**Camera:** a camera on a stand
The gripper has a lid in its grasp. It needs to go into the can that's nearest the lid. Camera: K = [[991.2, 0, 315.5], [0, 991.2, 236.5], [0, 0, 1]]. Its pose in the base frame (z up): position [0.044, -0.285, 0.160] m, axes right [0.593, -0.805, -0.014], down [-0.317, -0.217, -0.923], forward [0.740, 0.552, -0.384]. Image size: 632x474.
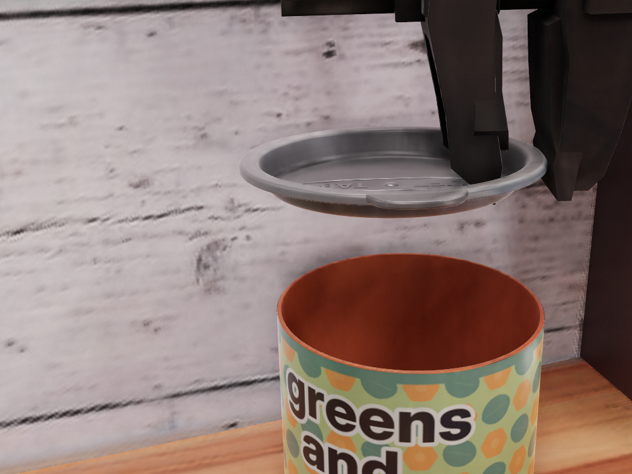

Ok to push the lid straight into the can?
No. Tilt the lid's top 5° to the near side, pivoting on its leading end. Move the lid 4.6 mm right and 8.8 mm to the far side. Then guide it straight in.
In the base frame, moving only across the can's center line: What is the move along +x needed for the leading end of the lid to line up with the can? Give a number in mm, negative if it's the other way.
9.9
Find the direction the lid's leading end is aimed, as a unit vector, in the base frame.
[-0.06, -0.06, -1.00]
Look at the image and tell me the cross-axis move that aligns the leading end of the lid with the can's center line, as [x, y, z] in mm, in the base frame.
[9.9, 0.7, 0.0]
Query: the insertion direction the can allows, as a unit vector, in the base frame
[0.00, 0.00, -1.00]
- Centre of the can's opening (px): (409, 305)
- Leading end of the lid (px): (391, 186)
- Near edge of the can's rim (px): (409, 370)
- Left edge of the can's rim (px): (281, 302)
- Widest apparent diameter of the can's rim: 258 px
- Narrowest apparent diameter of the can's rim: 116 px
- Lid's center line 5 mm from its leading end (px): (391, 164)
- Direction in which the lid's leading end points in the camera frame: [0.03, 0.95, 0.30]
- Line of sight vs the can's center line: 64°
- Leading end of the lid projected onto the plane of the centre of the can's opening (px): (389, 322)
